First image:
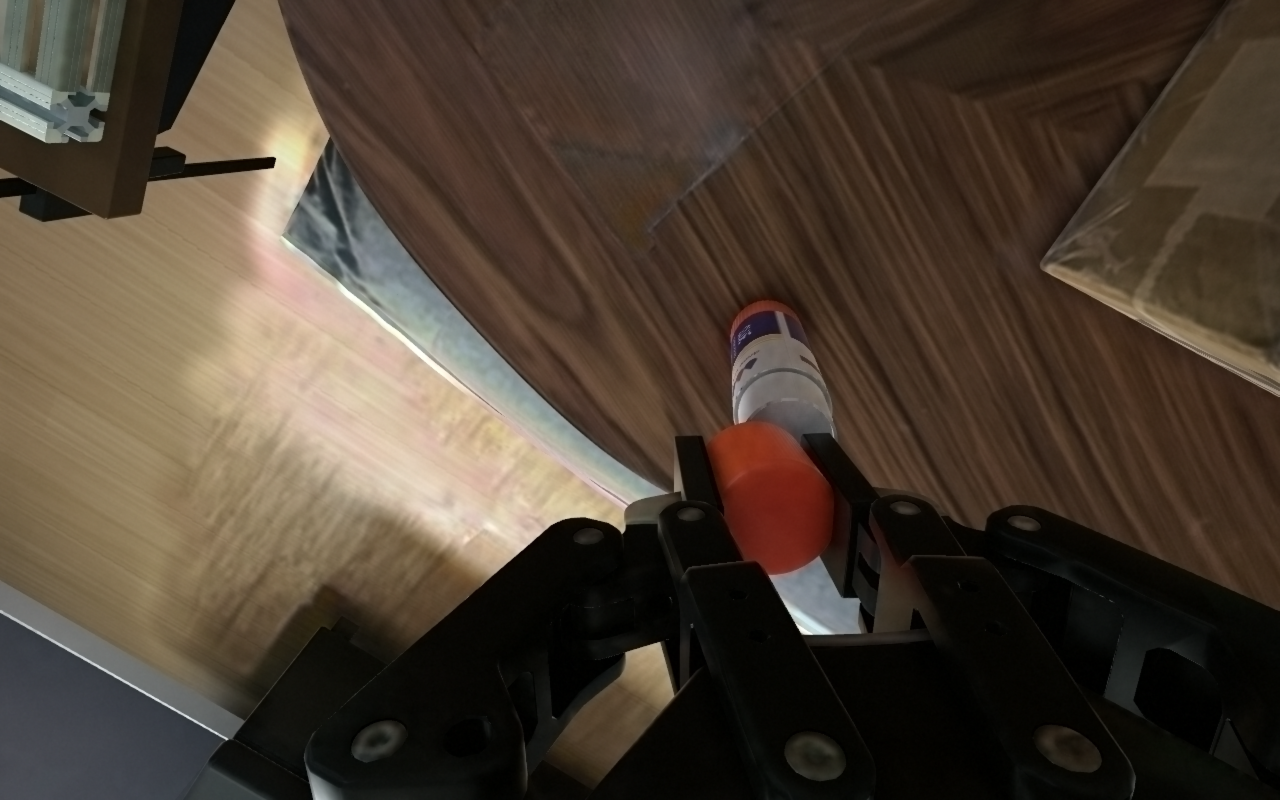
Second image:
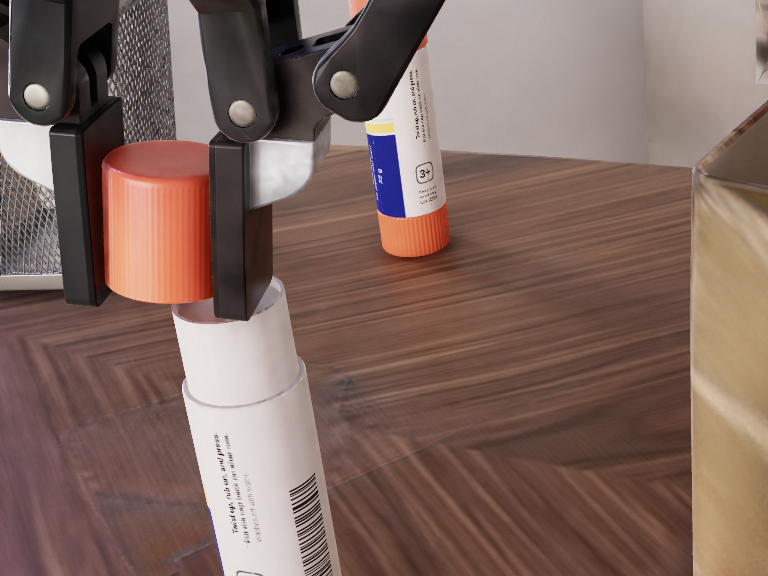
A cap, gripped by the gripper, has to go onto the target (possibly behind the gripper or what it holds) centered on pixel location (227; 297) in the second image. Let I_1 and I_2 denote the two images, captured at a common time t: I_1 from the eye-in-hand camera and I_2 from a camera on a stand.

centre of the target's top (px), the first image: (788, 442)
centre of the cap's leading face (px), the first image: (751, 473)
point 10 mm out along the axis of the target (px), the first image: (792, 460)
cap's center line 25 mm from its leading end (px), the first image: (775, 519)
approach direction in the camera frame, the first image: [0.11, -0.36, 0.93]
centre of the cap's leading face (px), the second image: (171, 277)
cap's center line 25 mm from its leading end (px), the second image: (170, 160)
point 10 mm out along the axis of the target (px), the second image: (219, 253)
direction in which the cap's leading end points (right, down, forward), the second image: [-0.05, 0.92, 0.39]
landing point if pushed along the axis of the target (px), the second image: (178, 310)
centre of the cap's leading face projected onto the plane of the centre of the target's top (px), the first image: (749, 460)
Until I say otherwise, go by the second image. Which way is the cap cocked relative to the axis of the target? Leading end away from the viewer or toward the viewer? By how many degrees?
toward, 1°
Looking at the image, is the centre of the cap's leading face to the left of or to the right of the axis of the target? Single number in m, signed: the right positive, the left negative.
-0.0105
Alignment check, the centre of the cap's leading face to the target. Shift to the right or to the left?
right
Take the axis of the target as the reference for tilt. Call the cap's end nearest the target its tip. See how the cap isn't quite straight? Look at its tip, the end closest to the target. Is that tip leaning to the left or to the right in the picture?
Left
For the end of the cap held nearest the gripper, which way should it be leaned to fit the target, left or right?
left
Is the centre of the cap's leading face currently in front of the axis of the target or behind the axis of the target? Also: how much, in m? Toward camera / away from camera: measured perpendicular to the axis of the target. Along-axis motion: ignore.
in front, 0.0014 m
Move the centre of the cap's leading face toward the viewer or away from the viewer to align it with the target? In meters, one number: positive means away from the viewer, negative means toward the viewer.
0.0014
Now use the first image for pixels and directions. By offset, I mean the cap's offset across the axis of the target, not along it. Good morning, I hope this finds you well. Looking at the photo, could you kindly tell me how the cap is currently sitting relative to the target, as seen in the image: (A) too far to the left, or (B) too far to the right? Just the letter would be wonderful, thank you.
A
